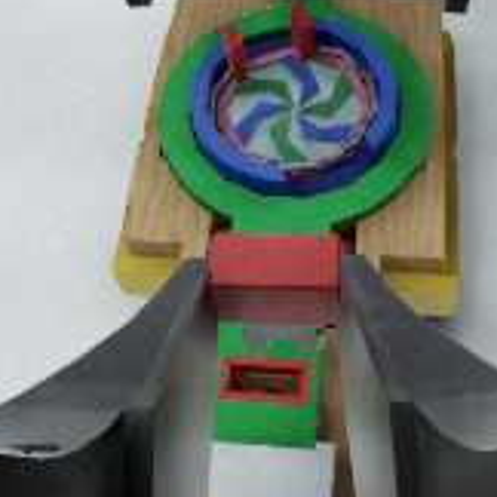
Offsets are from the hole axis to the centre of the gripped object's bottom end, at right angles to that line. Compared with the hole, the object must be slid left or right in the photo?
Left
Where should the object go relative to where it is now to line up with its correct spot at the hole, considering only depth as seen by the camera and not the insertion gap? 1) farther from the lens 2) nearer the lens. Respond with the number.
1
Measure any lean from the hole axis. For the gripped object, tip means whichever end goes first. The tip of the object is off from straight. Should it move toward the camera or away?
toward
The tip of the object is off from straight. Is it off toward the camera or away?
away
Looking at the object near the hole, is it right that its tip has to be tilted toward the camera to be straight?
Yes
